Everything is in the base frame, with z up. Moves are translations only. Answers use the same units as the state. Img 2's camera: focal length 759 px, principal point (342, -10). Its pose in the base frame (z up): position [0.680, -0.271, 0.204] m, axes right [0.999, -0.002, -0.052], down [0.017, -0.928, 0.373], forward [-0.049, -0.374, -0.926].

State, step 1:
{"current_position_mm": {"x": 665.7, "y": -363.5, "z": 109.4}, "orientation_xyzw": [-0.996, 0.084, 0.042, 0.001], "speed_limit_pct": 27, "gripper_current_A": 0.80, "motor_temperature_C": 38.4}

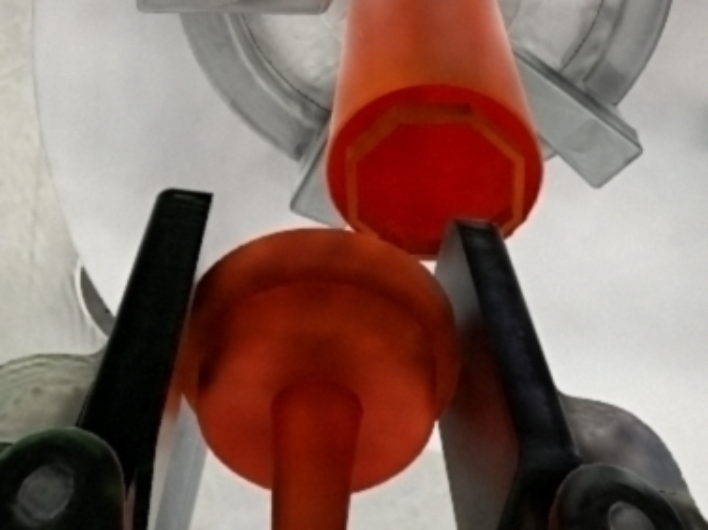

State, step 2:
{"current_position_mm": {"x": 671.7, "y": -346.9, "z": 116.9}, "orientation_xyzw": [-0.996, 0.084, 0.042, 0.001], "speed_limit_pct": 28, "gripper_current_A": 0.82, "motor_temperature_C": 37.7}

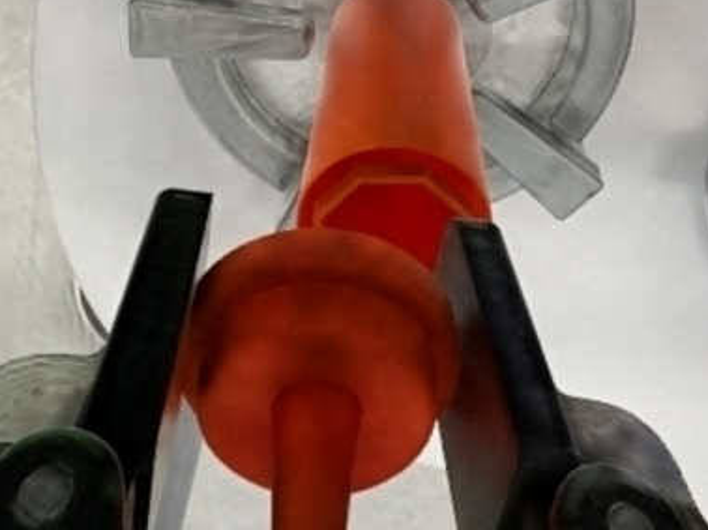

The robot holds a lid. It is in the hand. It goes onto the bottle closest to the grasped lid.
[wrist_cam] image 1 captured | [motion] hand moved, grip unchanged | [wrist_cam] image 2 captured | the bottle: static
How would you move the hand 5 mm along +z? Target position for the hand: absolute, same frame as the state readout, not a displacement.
{"x": 671.7, "y": -346.9, "z": 121.9}

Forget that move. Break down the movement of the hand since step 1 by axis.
{"x": 6.0, "y": 16.6, "z": 7.5}
